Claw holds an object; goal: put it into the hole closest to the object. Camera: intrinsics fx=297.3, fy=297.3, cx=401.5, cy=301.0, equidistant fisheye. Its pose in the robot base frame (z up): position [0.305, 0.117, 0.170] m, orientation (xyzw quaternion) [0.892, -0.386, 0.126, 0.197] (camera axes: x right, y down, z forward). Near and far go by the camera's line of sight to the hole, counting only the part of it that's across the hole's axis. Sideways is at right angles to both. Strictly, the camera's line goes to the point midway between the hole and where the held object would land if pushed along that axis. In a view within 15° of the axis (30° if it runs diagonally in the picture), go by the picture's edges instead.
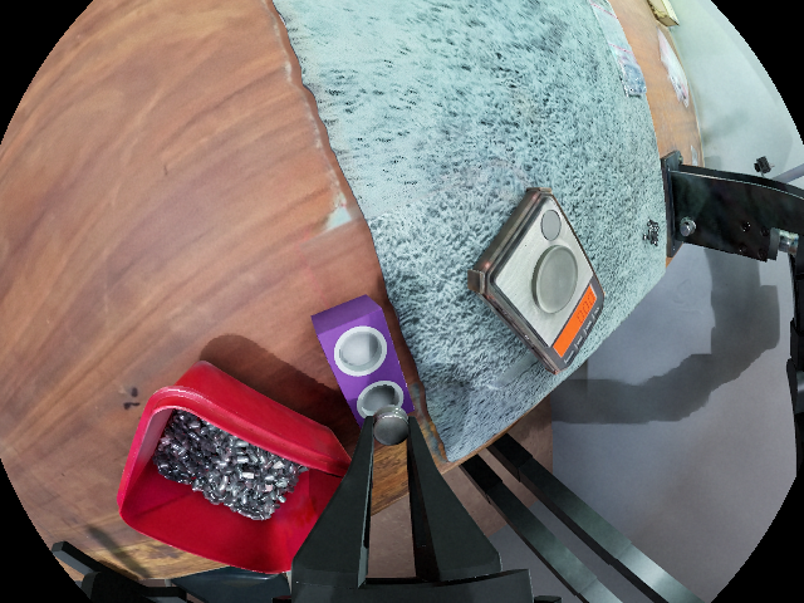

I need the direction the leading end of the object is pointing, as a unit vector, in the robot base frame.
[0.12, -0.34, -0.93]
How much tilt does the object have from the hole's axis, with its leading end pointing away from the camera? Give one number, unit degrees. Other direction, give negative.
16
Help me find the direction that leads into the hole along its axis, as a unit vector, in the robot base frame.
[0.00, 0.00, -1.00]
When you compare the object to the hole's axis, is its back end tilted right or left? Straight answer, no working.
Left
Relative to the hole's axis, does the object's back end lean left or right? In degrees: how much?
Left, 13°
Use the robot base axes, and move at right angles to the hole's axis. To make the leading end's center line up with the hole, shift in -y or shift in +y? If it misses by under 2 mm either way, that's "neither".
neither
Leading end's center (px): (390, 419)
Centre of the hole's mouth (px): (380, 401)
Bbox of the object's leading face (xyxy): [372, 404, 407, 434]
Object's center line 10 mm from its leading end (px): (390, 430)
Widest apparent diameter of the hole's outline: 40 px
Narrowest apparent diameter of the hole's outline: 31 px
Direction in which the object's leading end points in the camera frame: [-0.06, -0.11, 0.99]
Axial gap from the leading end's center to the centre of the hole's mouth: 15.4 mm
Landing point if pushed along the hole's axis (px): (380, 402)
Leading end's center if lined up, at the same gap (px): (391, 418)
